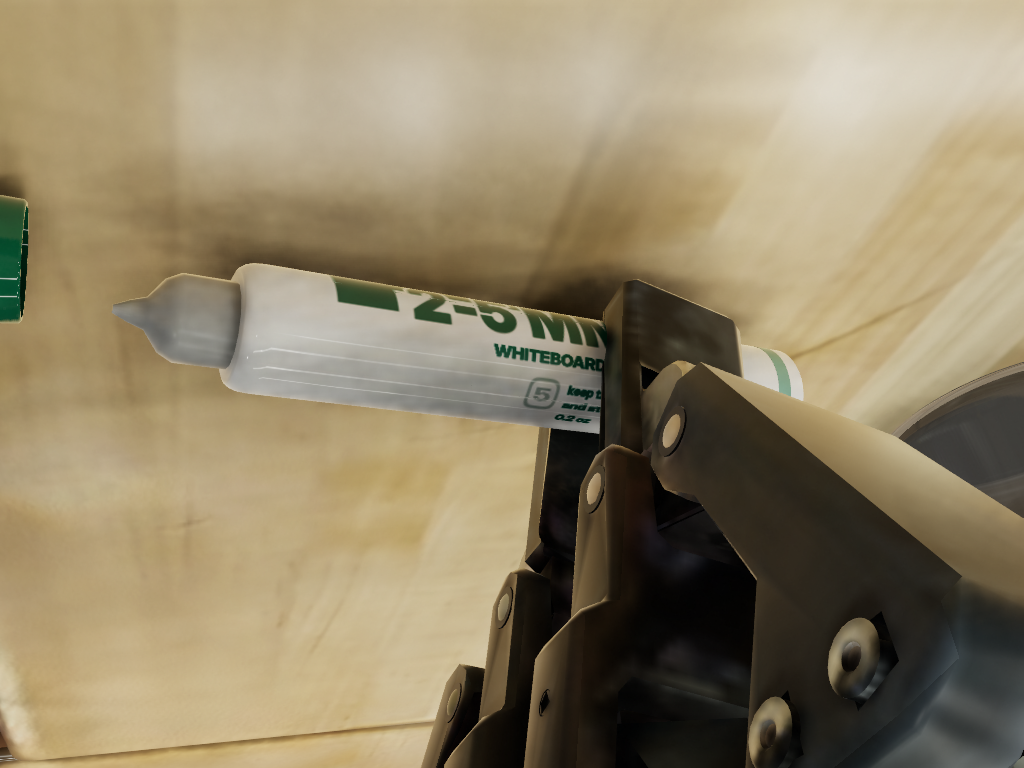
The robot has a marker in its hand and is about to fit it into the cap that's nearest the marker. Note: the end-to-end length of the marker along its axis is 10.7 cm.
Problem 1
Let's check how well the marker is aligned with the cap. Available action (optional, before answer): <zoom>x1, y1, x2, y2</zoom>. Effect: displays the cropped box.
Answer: <zoom>0, 0, 570, 570</zoom>
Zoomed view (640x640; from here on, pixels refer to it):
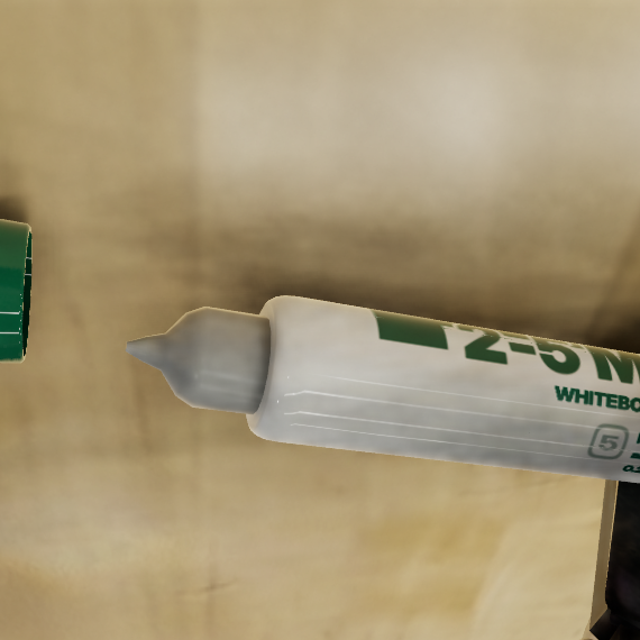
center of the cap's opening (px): (27, 293)
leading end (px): (126, 346)
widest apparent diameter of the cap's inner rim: 126 px
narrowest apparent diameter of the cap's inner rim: 7 px
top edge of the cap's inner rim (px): (30, 230)
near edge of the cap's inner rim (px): (23, 292)
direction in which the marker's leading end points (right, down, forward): [-0.89, -0.12, -0.44]
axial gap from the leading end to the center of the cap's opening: 10 mm
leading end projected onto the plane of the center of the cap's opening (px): (25, 339)
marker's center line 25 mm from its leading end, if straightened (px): (345, 361)
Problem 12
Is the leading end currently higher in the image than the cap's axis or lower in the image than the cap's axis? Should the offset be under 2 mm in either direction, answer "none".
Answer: lower
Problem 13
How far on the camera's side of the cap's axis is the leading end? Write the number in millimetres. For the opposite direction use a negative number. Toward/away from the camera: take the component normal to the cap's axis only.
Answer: -2
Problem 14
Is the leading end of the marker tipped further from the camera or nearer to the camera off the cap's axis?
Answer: nearer
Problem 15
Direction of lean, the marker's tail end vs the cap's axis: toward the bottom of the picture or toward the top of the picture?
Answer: down
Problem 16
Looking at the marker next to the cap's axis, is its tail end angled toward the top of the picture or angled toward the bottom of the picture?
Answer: down
